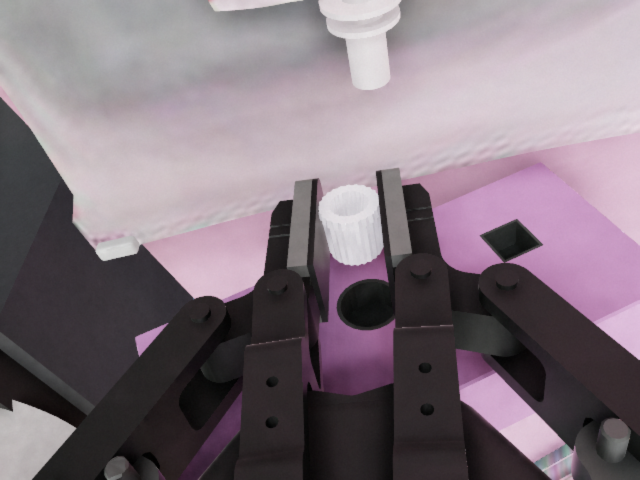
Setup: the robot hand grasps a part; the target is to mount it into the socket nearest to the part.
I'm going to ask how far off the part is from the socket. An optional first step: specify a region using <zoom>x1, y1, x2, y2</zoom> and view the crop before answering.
<zoom>270, 150, 440, 320</zoom>
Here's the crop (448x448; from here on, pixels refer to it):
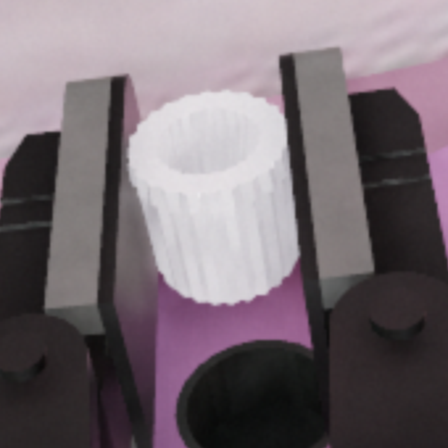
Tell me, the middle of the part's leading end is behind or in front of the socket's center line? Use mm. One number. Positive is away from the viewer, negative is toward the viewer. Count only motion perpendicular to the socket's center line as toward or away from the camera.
+8
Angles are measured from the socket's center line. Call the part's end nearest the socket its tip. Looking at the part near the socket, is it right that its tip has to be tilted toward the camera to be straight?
No
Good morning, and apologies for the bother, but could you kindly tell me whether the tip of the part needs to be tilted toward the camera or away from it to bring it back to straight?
Away
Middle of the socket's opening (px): (260, 405)
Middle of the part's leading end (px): (231, 262)
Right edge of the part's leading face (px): (300, 248)
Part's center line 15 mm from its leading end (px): (210, 157)
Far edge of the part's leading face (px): (221, 217)
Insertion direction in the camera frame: [0.19, 0.70, 0.69]
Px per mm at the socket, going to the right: 8.8
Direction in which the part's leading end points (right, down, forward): [0.18, 0.74, 0.65]
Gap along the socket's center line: 16 mm
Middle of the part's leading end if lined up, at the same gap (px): (241, 314)
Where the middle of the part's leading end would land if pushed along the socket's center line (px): (250, 353)
